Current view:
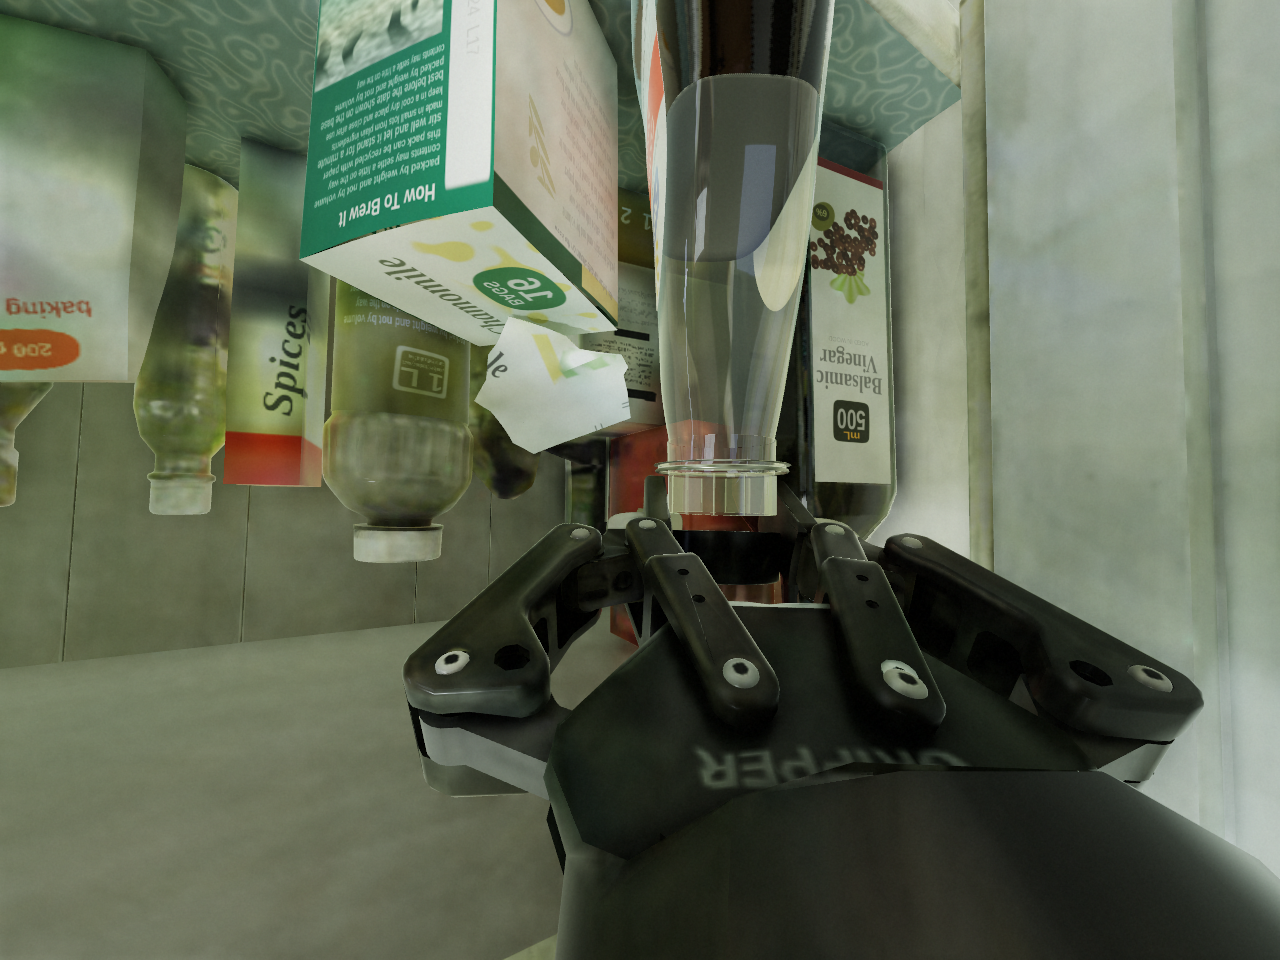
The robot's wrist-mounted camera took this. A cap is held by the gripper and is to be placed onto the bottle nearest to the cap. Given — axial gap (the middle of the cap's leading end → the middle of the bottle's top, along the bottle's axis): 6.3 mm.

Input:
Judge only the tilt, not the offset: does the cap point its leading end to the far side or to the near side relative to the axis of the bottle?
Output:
far side
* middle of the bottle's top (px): [719, 513]
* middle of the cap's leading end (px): [718, 531]
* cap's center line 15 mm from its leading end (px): [718, 575]
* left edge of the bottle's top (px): [666, 512]
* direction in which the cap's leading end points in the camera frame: [0.03, -0.99, 0.12]
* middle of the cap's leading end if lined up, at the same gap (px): [719, 532]
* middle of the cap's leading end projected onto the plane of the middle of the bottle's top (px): [718, 512]
